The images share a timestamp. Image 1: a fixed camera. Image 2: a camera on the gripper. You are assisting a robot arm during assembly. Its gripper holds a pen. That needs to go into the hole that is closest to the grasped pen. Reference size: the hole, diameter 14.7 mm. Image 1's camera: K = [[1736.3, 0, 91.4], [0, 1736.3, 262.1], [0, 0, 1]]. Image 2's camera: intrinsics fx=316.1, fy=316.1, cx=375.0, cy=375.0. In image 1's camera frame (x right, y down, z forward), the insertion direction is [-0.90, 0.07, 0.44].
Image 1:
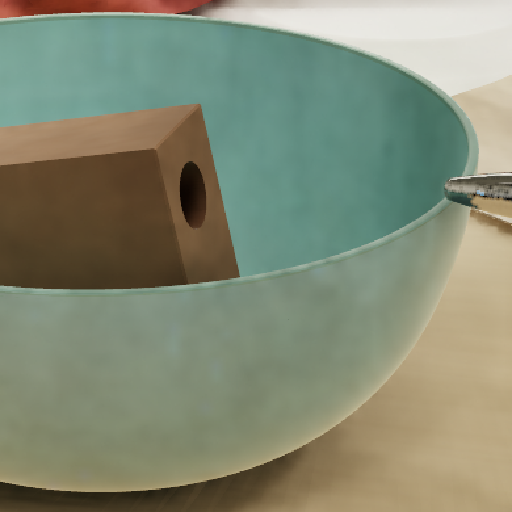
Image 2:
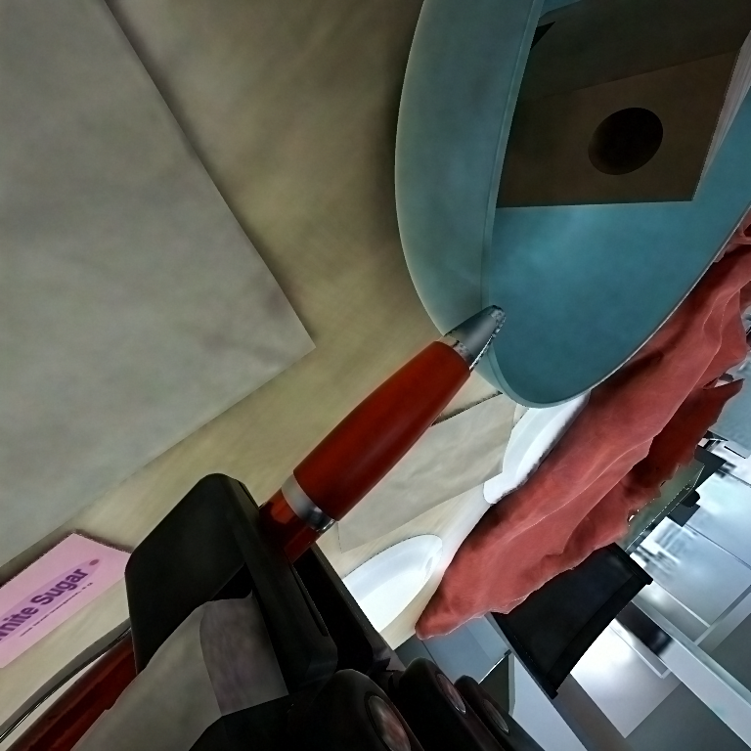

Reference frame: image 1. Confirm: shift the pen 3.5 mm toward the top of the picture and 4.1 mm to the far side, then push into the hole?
Not yet. That move goes the wrong way. Tilt the pen's back end 11° toward the top of the picture, pivoting on its leading end. Move the pen 3.5 mm toward the top of the picture and 4.1 mm to the near side. Then push it straight in.
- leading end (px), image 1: (445, 188)
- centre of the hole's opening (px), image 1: (193, 195)
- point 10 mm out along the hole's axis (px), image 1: (236, 191)
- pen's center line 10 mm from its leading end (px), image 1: (495, 193)
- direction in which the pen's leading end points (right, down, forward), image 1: [-0.91, -0.11, 0.40]
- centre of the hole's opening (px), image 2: (622, 143)
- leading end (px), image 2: (498, 311)
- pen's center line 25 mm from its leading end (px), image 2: (417, 393)
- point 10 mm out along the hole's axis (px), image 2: (606, 169)
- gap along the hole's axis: 53.7 mm
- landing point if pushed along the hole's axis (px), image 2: (599, 158)
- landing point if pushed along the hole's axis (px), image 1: (202, 211)
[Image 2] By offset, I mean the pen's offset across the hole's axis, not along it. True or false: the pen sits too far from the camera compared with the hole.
True
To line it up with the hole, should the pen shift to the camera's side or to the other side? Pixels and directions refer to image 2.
the camera's side
